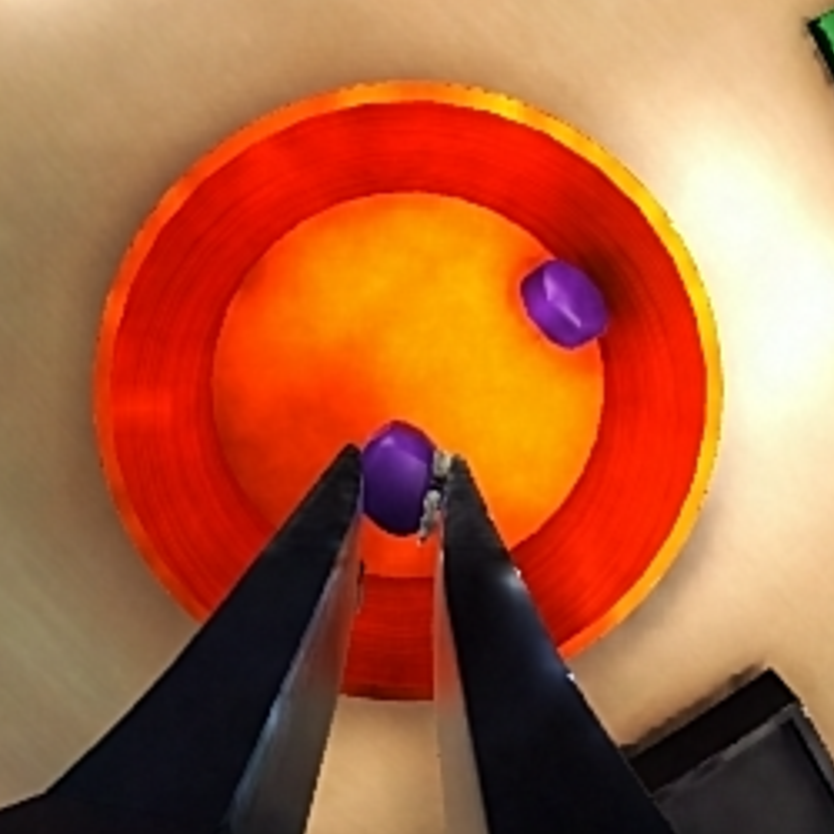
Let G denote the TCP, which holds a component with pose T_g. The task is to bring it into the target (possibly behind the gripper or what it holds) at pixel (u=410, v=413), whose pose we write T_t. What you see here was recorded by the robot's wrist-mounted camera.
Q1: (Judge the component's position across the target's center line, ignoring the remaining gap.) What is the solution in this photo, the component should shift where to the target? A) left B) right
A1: B
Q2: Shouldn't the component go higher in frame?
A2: Yes
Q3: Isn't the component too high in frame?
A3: No
